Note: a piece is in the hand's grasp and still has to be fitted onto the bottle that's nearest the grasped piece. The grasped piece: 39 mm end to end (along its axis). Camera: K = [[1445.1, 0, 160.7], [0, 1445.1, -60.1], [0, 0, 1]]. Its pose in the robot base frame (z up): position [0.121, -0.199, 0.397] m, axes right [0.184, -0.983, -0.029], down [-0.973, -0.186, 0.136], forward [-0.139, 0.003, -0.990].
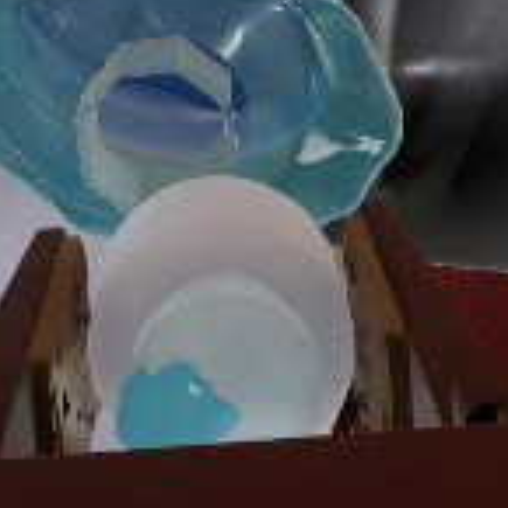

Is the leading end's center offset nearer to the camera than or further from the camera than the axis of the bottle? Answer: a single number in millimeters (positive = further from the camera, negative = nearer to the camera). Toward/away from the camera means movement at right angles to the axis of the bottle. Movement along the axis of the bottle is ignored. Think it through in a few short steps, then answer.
Leading end at (219, 295), bottle at (156, 142)
Gap along the axis ≈ 34.8 mm
Pushed straight on, it lands at (216, 208)
Its miss has a component of 63.4 px further from the camera
Scale that way ≈ 6.4 px/mm
Offset = 63.4 / 6.4 = 9.9 mm
Final answer: 9.9
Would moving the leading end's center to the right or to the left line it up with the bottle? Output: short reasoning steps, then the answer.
Leading end at (219, 295), bottle at (156, 142)
Gap along the axis ≈ 34.8 mm
Pushed straight on, it lands at (216, 208)
Its miss has a component of 62.8 px to the right
Scale that way ≈ 6.61 px/mm
Offset = 62.8 / 6.61 = 9.5 mm
Final answer: Left
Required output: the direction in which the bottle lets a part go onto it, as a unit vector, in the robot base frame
[0.00, 0.00, -1.00]
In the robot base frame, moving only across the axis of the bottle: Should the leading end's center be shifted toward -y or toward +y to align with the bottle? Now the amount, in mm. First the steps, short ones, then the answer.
Move to the right ≈ -9.5 mm, along [0.15, -0.99, 0.00]
Move further from the camera ≈ -9.9 mm, along [-0.99, -0.15, 0.00]
y: -9.5 × -0.99 + -9.9 × -0.15 = 10.9 mm
Final answer: +y, 10.9 mm
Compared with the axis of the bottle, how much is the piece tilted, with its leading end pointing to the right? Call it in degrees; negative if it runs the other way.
0
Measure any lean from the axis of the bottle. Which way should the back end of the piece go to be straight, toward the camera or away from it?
Away from the camera, by 4°.
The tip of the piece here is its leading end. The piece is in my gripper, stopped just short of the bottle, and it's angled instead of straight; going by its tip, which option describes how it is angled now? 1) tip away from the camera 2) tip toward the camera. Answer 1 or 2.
1
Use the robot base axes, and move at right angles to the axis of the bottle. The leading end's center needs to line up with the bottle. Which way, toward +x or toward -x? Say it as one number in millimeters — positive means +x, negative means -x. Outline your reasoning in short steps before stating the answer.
Move to the right ≈ -9.5 mm, along [0.15, -0.99, 0.00]
Move further from the camera ≈ -9.9 mm, along [-0.99, -0.15, 0.00]
x: -9.5 × 0.15 + -9.9 × -0.99 = 8.4 mm
Final answer: 8.4
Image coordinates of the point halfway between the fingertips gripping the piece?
(219, 309)
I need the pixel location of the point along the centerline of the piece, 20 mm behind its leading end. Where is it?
(220, 348)
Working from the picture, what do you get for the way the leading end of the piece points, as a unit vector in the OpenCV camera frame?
[0.03, -0.06, 1.00]
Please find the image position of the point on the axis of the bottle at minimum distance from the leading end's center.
(147, 217)
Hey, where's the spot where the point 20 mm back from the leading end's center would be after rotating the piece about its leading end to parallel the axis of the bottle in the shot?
(221, 361)
